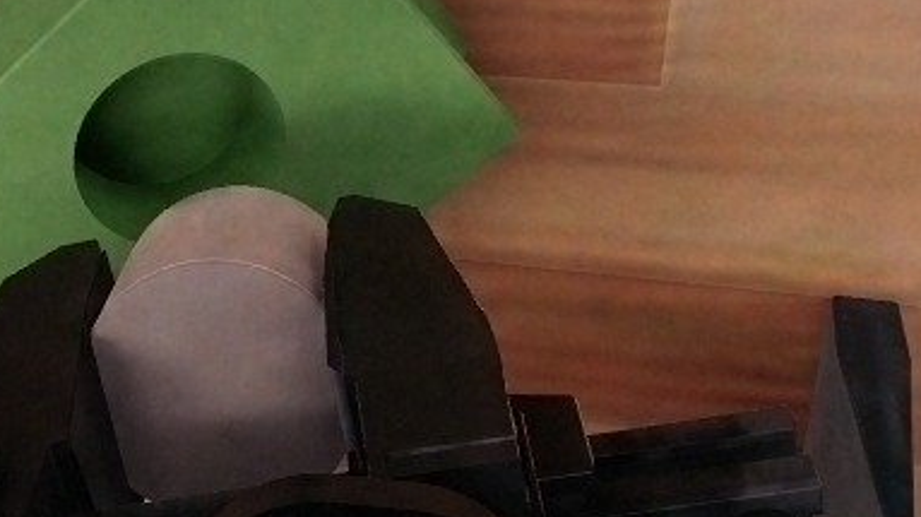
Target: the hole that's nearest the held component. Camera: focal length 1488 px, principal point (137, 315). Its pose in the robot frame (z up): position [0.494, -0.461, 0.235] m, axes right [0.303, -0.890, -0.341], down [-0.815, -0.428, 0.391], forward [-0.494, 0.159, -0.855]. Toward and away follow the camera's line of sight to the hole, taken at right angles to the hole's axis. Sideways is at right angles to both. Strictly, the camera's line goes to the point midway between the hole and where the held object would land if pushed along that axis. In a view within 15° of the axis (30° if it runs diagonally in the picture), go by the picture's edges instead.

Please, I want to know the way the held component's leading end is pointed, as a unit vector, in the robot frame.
[-0.15, 0.16, -0.98]
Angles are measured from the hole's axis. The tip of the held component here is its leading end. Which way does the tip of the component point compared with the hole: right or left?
Right
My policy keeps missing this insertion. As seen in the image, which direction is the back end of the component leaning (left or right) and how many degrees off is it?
Left, 11.7 degrees
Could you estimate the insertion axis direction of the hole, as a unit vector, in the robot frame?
[0.00, 0.54, -0.84]
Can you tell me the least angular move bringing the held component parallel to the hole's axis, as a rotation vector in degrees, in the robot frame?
[23, -7, -5]
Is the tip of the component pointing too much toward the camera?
No
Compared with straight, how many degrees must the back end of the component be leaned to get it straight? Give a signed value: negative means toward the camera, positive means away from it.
+22.2°
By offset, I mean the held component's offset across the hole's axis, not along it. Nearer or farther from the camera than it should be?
farther
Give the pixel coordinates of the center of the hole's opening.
(181, 153)
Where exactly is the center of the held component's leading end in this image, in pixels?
(241, 301)
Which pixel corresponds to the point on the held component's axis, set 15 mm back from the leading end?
(230, 345)
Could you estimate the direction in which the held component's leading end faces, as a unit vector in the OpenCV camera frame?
[0.14, -0.33, 0.93]
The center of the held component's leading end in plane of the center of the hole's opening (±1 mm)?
No
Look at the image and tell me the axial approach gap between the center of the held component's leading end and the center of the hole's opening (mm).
32.1
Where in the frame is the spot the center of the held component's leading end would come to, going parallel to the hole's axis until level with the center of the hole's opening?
(181, 170)
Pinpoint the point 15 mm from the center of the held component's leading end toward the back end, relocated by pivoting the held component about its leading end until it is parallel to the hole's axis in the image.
(275, 377)
